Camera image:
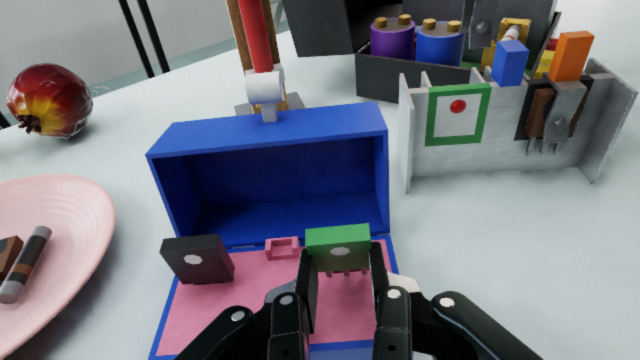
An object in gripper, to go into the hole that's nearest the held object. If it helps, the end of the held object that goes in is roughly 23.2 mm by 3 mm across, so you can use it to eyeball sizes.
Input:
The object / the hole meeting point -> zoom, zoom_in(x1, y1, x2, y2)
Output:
zoom_in(280, 170, 420, 310)
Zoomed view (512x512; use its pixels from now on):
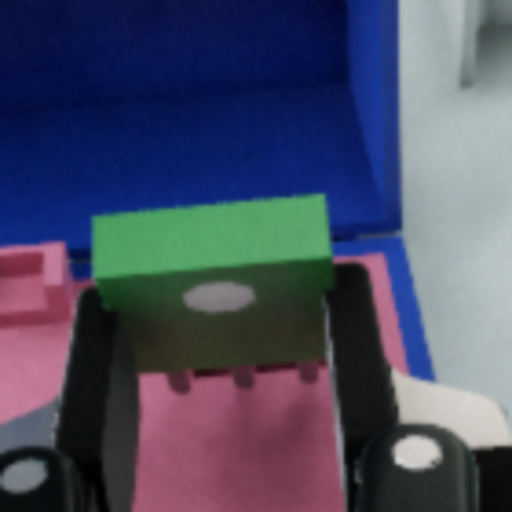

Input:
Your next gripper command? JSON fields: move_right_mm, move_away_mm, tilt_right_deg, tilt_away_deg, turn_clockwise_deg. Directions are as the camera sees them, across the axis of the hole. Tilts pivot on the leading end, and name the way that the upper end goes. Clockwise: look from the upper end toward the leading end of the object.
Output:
{"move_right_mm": 3.7, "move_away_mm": 5.4, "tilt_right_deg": 3, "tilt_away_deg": 16, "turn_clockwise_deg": -2}
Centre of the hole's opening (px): (267, 362)
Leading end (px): (246, 386)
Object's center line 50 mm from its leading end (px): (213, 249)
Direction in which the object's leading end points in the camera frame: [0.15, 0.56, 0.82]
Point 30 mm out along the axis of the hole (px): (258, 237)
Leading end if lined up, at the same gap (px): (267, 356)
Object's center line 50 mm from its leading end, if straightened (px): (225, 163)
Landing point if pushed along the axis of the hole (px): (247, 391)
